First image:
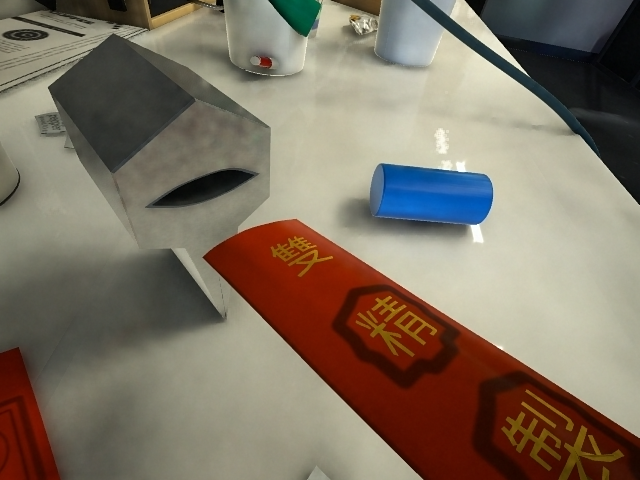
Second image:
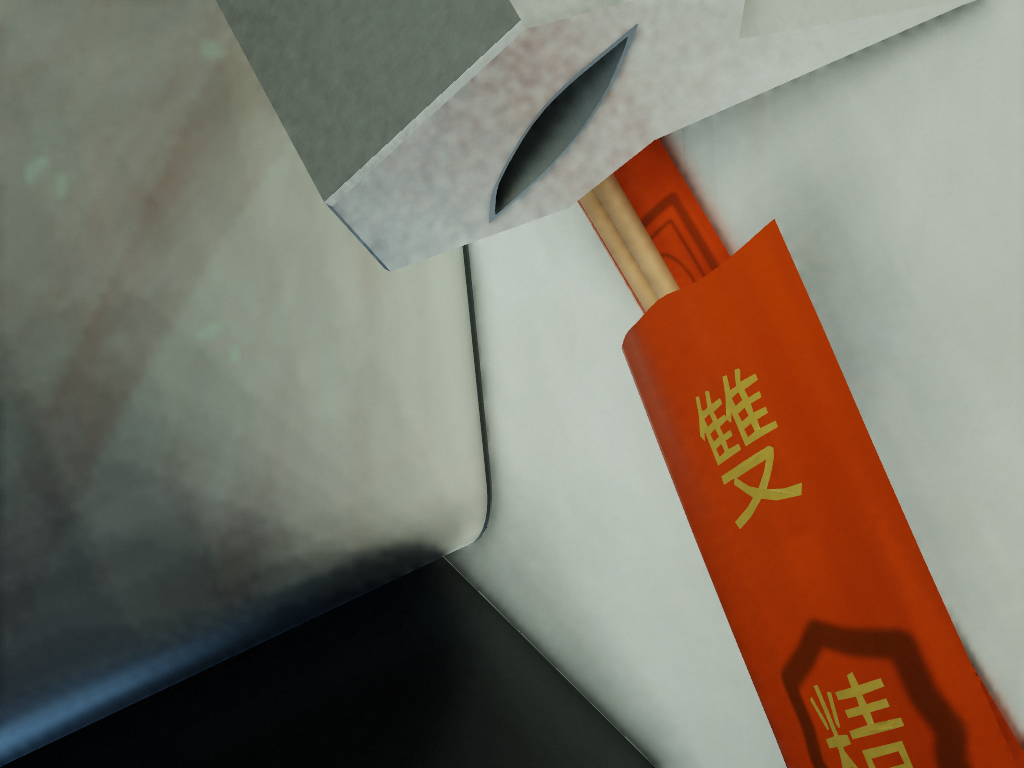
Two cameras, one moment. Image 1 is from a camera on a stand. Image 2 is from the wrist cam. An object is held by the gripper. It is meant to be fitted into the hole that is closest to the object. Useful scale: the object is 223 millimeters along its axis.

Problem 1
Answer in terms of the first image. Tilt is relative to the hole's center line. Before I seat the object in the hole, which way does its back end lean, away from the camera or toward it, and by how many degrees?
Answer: Toward the camera, by 9 degrees.
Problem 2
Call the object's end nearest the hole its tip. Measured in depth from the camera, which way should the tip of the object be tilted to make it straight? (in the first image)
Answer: Toward the camera
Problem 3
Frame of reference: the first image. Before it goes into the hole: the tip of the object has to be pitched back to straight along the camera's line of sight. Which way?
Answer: Toward the lens
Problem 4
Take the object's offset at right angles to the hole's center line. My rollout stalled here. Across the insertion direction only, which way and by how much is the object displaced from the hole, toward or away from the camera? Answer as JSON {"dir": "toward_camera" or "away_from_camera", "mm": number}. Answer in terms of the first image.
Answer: {"dir": "away_from_camera", "mm": 4}
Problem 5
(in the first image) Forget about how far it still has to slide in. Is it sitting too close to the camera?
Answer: No
